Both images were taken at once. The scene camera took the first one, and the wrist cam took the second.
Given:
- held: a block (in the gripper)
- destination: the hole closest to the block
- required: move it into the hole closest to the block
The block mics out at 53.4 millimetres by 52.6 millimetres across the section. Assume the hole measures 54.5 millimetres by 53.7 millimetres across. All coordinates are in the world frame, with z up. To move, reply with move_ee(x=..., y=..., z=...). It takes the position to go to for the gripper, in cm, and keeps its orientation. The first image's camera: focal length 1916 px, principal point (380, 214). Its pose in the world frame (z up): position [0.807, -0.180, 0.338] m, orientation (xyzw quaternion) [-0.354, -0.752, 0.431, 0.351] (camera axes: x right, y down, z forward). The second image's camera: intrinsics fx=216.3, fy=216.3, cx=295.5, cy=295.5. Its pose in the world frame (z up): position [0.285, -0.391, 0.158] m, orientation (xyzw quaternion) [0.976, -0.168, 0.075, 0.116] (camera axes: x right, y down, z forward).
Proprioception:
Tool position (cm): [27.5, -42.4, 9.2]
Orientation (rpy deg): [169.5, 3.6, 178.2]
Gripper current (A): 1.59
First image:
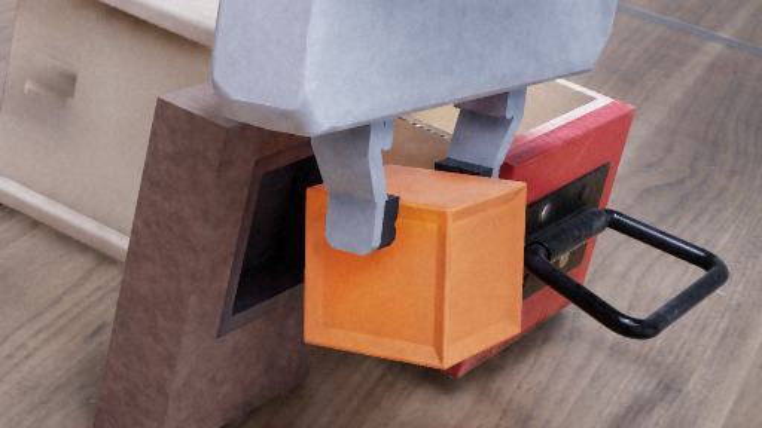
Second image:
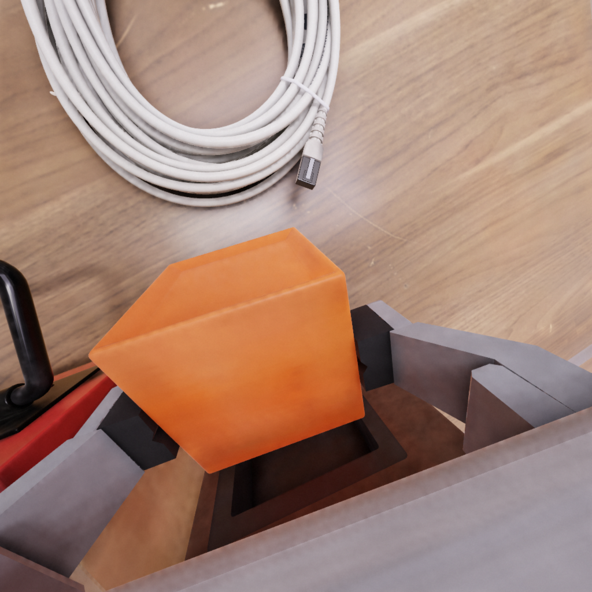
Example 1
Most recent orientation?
[169.5, 3.6, 178.2]

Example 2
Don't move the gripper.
move_ee(x=27.5, y=-42.4, z=9.2)

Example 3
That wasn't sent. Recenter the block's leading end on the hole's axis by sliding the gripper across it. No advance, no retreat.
move_ee(x=27.5, y=-42.4, z=9.1)
